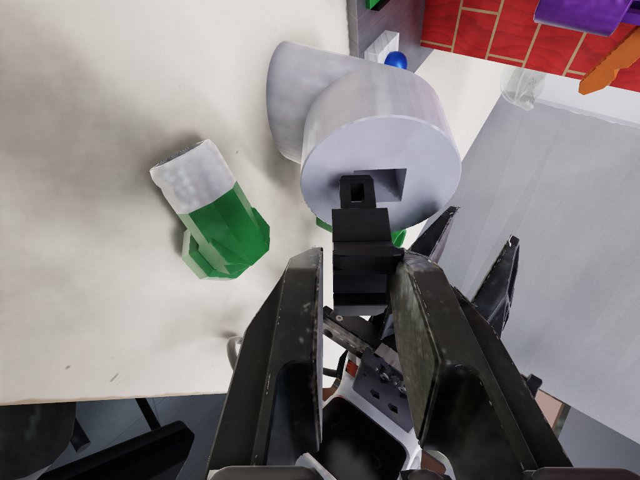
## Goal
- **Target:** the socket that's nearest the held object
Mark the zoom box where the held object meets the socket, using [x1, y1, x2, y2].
[230, 80, 480, 330]
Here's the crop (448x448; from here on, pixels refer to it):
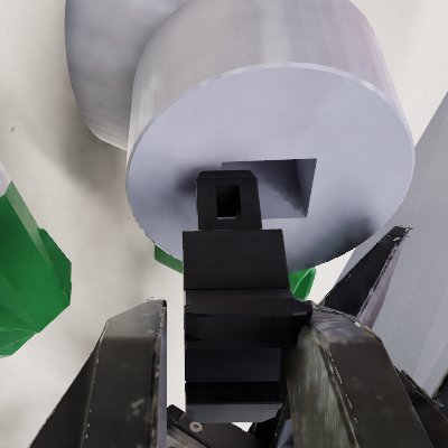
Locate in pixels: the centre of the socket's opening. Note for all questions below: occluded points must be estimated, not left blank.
(266, 191)
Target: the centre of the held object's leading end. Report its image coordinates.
(224, 183)
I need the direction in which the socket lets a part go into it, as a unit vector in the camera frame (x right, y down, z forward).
[0.02, -0.80, 0.60]
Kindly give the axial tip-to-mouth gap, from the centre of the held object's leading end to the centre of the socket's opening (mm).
2 mm
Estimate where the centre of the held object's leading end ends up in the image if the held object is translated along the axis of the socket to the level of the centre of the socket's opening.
(224, 177)
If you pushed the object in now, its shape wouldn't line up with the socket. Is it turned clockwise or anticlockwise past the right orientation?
It's turned clockwise past it.
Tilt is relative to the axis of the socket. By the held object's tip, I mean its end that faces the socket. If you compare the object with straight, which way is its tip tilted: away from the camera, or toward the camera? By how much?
Toward the camera, 5 degrees
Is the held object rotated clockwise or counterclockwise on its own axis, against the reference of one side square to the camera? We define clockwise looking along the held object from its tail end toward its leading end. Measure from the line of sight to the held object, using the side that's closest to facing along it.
clockwise
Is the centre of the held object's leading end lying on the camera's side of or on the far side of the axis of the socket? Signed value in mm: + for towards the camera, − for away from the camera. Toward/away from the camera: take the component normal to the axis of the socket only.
5
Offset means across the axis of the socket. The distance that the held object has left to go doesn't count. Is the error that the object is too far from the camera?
No
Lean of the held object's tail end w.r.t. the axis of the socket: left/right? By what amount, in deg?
0°
